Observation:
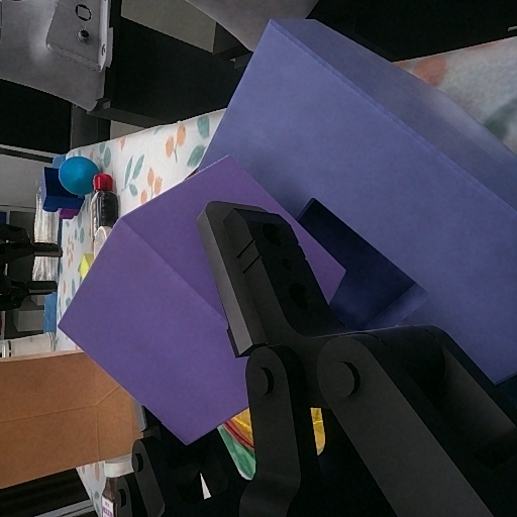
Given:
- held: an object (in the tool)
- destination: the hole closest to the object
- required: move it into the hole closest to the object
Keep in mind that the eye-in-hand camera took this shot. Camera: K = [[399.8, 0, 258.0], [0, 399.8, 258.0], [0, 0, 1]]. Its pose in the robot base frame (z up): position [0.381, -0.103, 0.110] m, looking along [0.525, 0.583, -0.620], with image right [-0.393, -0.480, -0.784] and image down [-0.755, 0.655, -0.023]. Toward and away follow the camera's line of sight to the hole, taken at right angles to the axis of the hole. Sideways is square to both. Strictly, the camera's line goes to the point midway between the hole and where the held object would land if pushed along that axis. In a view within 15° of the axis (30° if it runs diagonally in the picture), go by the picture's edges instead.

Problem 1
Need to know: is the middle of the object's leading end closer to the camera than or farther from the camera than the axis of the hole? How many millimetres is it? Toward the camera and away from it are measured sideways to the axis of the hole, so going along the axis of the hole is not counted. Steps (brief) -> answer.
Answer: Leading end at [245, 259], hole at [327, 291]
Gap along the axis ≈ 17.3 mm
Pushed straight in, it lands at [266, 238]
Its miss has a component of 4.1 px closer to the camera
Scale that way ≈ 2.13 px/mm
Offset = 4.1 / 2.13 = 1.9 mm
Answer: closer, 1.9 mm

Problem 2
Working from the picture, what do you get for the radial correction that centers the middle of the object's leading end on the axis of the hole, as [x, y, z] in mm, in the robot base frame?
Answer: [-24.9, 1.3, -17.6]

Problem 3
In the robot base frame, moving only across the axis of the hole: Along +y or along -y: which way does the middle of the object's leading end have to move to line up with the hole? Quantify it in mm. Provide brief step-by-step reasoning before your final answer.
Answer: Move right ≈ 30.5 mm, along [-0.82, -0.02, -0.57]
Move farther from the camera ≈ 1.9 mm, along [0.02, 1.00, -0.06]
y: 30.5 × -0.02 + 1.9 × 1.0 = 1.3 mm
Answer: +y, 1.3 mm

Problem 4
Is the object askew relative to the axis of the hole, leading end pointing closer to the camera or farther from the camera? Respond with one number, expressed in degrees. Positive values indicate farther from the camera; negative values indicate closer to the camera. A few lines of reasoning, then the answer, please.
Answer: Leading end at [245, 259]
30 mm back along its center line: [198, 308]
If it were straight, that would be at [196, 306]
The difference has a component of 0.1 px closer to the camera
At about 2.29 px/mm, that's 0.1 / 2.29 = 0.0 mm
Its back end leans asin(0.0 / 30) = 0° that way
Answer: 0

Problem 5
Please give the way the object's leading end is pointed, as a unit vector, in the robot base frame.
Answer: [0.59, -0.06, -0.80]

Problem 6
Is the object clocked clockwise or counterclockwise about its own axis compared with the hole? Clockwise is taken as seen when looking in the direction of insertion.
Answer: clockwise

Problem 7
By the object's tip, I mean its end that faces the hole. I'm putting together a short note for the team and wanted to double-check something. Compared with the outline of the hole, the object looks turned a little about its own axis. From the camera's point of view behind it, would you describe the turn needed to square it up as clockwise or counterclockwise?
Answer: Counterclockwise

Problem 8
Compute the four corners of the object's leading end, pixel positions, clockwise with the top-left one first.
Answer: [229, 153], [350, 271], [257, 342], [161, 249]

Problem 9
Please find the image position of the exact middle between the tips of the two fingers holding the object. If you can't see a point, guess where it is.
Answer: [189, 282]

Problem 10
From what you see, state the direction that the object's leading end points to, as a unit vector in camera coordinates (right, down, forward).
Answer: [0.43, -0.47, 0.78]

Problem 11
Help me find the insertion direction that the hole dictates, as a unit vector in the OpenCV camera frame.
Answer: [0.44, -0.45, 0.77]

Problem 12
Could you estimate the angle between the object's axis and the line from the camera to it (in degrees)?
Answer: 41°
